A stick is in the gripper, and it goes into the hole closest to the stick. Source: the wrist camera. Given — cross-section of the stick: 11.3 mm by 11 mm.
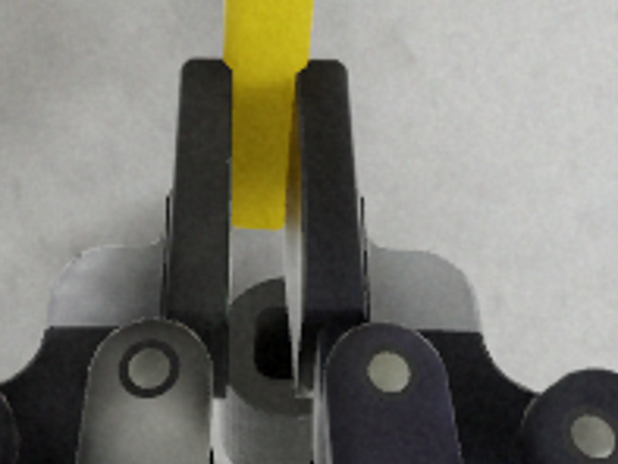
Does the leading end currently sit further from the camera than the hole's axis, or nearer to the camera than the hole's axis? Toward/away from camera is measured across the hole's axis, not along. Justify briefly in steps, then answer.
Leading end at (257, 206), hole at (293, 342)
Gap along the axis ≈ 28.6 mm
Pushed straight in, it lands at (255, 310)
Its miss has a component of 29.0 px further from the camera
Scale that way ≈ 5.24 px/mm
Offset = 29.0 / 5.24 = 5.5 mm
=> Further
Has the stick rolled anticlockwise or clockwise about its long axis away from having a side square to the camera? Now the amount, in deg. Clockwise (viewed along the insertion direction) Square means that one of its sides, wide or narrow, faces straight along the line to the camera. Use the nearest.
1° clockwise
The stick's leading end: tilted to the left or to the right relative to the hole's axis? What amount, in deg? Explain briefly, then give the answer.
Leading end at (257, 206)
30 mm back along its center line: (265, 68)
If it were straight, that would be at (260, 65)
The difference has a component of 5.1 px to the right
At about 7.52 px/mm, that's 5.1 / 7.52 = 0.7 mm
Its rear end leans asin(0.7 / 30) = 1° that way, so its leading end points to the left
=> 1° left
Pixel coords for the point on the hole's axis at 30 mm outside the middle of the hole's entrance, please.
(301, 233)
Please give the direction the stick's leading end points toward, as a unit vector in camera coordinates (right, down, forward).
[-0.03, 0.74, 0.67]
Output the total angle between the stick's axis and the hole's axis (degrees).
1
